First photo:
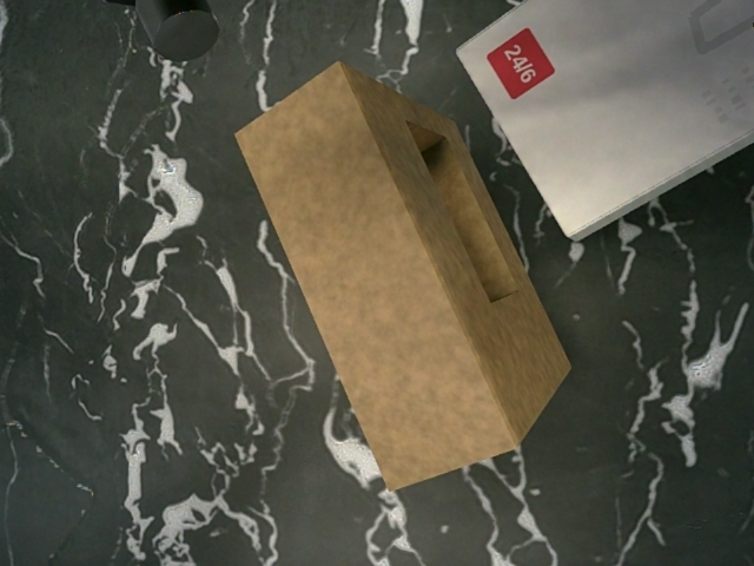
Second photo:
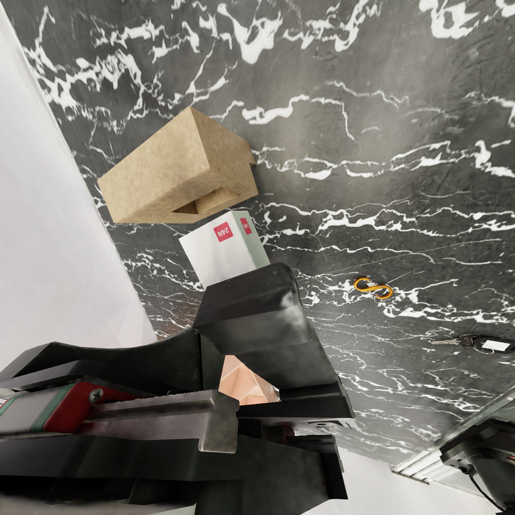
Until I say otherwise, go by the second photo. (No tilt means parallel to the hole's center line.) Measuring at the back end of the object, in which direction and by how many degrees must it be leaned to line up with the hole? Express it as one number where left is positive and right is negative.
+7°

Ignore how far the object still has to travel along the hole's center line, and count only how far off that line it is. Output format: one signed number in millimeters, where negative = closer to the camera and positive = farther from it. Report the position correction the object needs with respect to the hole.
10.8

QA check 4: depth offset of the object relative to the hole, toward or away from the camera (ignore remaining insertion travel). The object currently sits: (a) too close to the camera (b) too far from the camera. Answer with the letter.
a

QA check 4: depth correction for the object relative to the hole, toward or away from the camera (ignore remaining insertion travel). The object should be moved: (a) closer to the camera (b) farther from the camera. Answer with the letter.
b
